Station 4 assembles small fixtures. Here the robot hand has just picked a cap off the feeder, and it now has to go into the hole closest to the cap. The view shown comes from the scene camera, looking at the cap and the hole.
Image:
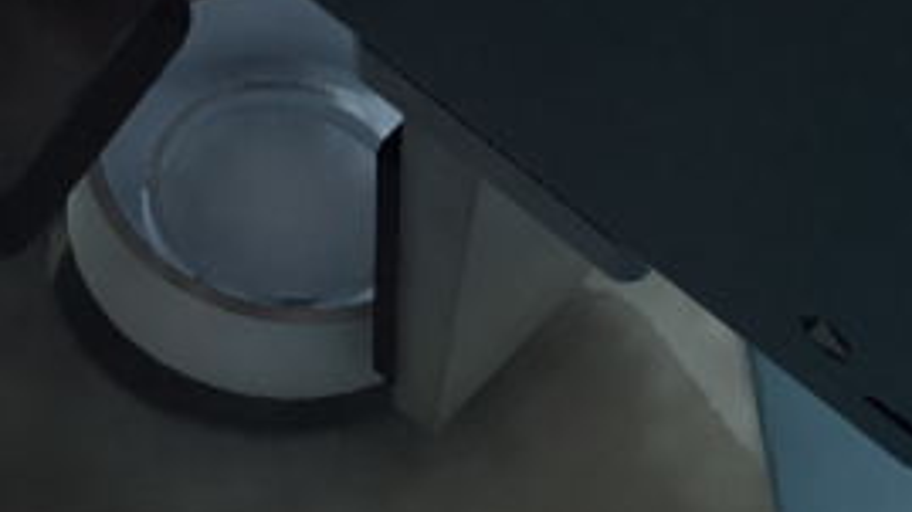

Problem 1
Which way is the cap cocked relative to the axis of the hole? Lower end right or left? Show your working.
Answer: Lower end at [276, 227]
10 mm back along its center line: [290, 159]
If it were straight, that would be at [278, 150]
The difference has a component of 12.2 px right
At about 12.48 px/mm, that's 12.2 / 12.48 = 1.0 mm
Its upper end leans asin(1.0 / 10) = 6° that way, so its lower end points left
Answer: Left

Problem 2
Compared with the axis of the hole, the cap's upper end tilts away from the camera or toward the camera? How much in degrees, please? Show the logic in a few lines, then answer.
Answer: Lower end at [276, 227]
10 mm back along its center line: [290, 159]
If it were straight, that would be at [278, 150]
The difference has a component of 8.5 px toward the camera
At about 9.66 px/mm, that's 8.5 / 9.66 = 0.9 mm
Its upper end leans asin(0.9 / 10) = 5° that way, so its lower end points away from the camera
Answer: 5° toward

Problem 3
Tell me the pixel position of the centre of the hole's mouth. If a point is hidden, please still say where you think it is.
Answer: [269, 259]

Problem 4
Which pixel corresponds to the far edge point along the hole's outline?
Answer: [274, 90]

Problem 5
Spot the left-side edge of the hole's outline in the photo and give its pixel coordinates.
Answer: [48, 252]

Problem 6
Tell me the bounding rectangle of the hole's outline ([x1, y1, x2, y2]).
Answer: [48, 90, 488, 434]

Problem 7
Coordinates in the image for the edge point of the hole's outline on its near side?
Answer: [263, 434]

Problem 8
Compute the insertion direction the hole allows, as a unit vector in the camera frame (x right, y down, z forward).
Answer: [-0.10, 0.60, 0.79]

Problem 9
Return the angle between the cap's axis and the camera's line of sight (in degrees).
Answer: 34

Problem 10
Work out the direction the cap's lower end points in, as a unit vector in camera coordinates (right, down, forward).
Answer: [-0.20, 0.52, 0.83]

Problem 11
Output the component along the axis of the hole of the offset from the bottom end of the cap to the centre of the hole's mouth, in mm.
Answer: 3.4

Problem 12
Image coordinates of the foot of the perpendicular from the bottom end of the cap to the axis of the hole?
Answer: [269, 233]

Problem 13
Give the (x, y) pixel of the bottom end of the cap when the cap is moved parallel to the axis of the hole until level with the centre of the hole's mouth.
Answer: [275, 253]

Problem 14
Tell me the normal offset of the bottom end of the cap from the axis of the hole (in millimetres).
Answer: 0.8
